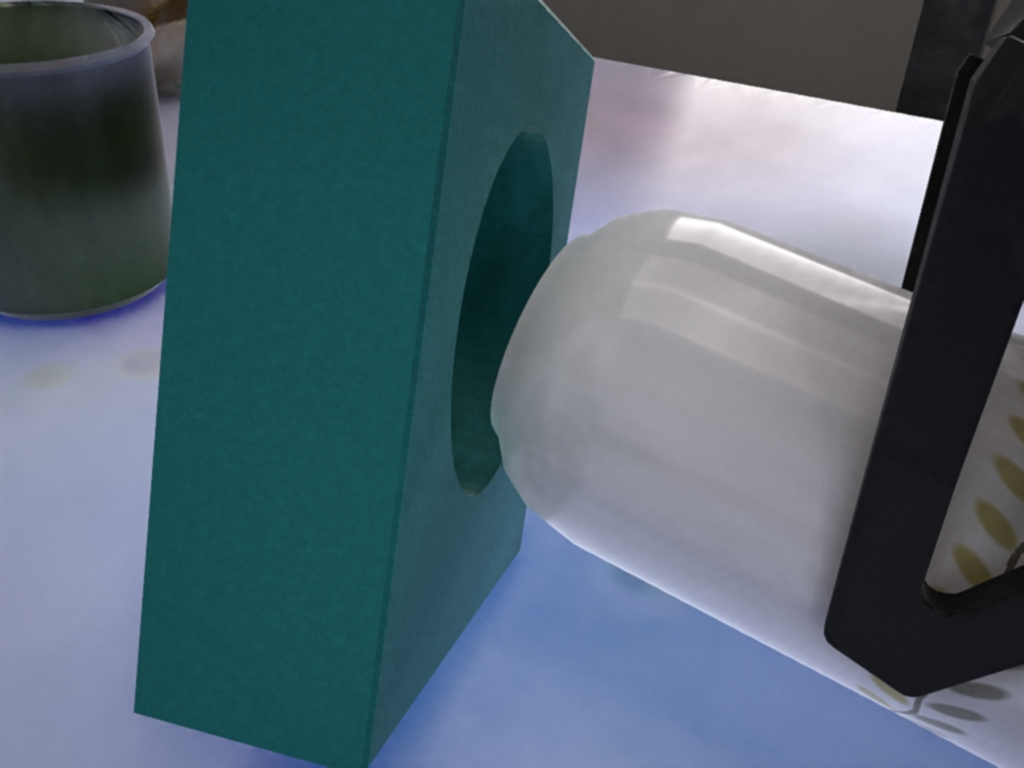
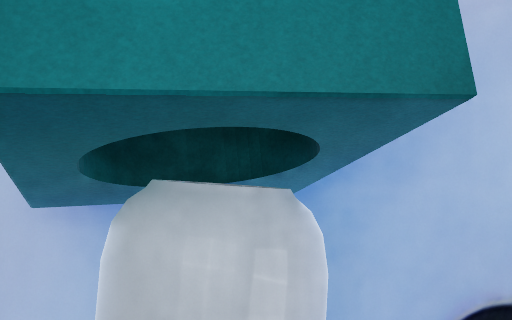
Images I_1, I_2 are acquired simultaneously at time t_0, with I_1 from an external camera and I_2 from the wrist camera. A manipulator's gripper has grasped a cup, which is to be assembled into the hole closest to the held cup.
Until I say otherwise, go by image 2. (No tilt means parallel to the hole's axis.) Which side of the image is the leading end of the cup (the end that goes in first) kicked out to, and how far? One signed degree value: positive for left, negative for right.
-9°

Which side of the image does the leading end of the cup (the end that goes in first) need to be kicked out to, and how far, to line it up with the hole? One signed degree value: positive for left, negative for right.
9°

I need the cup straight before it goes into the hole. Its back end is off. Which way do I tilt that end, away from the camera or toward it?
Toward the camera.

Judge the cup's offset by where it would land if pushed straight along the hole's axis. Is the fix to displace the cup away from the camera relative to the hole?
No

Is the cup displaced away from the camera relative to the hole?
Yes
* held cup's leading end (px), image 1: [542, 335]
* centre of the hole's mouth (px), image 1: [508, 315]
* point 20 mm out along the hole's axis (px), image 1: [622, 334]
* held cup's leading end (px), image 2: [221, 184]
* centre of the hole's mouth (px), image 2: [201, 163]
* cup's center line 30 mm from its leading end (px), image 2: [214, 293]
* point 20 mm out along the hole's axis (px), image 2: [207, 237]
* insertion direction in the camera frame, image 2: [-0.10, -0.97, 0.23]
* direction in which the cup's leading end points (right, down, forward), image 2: [0.07, -1.00, 0.04]
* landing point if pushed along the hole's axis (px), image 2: [220, 165]
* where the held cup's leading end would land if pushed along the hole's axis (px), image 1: [513, 330]

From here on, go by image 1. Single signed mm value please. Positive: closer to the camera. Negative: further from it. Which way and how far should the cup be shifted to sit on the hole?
6.2

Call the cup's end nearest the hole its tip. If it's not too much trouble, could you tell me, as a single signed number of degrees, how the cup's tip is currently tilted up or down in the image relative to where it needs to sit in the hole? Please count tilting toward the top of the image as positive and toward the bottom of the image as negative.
+14°

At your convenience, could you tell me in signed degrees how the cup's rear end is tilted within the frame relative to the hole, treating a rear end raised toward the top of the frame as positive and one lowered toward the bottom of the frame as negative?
-14°
